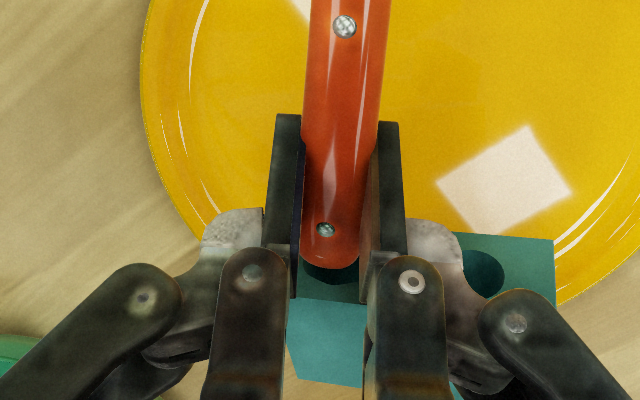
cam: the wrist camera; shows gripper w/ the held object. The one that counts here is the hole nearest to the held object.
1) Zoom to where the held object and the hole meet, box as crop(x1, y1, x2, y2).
crop(150, 60, 440, 350)
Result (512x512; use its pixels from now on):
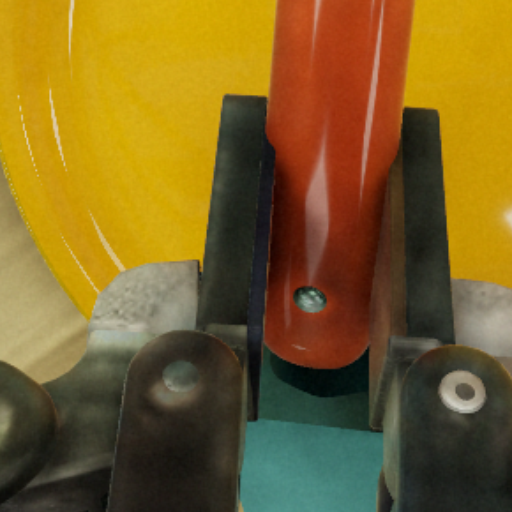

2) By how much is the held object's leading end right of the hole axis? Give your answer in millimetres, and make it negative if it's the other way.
-3

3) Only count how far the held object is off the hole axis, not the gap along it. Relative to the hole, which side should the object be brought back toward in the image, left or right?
Right

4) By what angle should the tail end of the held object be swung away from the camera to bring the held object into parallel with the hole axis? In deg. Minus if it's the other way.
-4.6

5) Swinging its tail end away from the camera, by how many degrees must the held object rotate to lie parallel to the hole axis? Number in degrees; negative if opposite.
-4.6

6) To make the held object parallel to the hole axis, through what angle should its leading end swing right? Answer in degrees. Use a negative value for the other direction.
+11.4

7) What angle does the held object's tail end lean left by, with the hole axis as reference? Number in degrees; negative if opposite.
-11.4
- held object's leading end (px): (312, 355)
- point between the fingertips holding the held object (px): (328, 148)
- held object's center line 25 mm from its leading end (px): (323, 223)

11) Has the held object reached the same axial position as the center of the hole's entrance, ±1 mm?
yes
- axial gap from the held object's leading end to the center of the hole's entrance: 0 mm
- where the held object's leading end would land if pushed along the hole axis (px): (312, 356)
